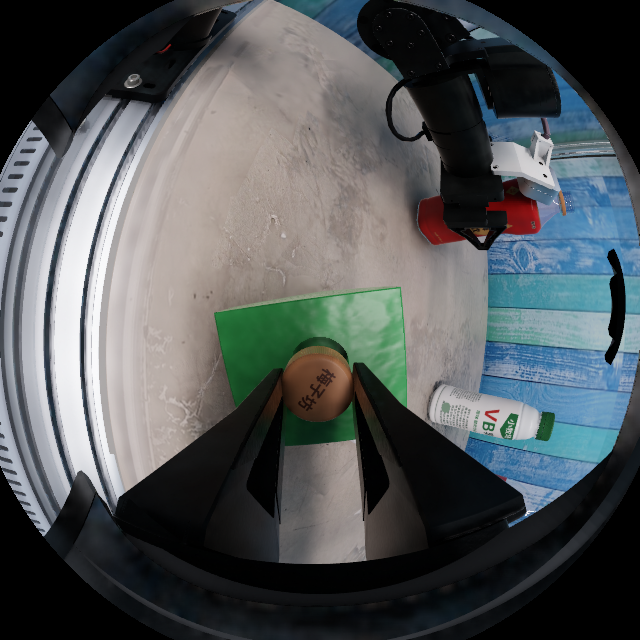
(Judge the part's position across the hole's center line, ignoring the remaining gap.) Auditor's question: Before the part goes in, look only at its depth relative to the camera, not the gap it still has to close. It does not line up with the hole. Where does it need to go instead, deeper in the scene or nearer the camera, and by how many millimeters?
Deeper in the scene, 2.3 mm
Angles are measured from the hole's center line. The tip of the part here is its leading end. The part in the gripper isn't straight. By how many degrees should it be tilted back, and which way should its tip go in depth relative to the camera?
4°, tip toward the camera
